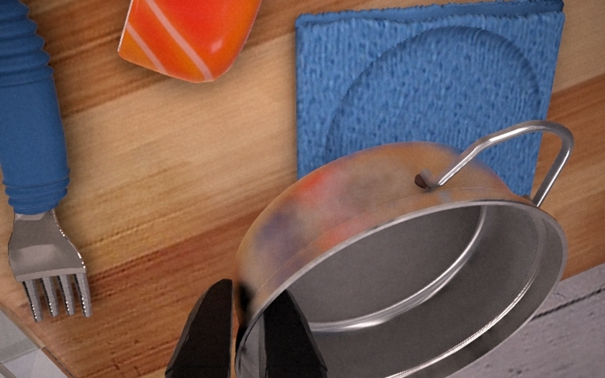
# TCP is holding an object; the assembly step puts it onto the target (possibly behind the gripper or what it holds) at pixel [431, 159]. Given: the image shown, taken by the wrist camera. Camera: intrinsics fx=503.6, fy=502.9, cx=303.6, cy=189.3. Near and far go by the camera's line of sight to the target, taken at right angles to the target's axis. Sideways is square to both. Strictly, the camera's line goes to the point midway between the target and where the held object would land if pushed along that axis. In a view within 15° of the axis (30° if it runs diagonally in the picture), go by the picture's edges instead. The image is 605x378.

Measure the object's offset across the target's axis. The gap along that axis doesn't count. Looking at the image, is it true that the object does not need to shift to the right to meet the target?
No

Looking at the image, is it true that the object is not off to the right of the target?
Yes

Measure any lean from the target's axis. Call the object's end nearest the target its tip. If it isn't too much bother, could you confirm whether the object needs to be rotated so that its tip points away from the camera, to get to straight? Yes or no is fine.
Yes
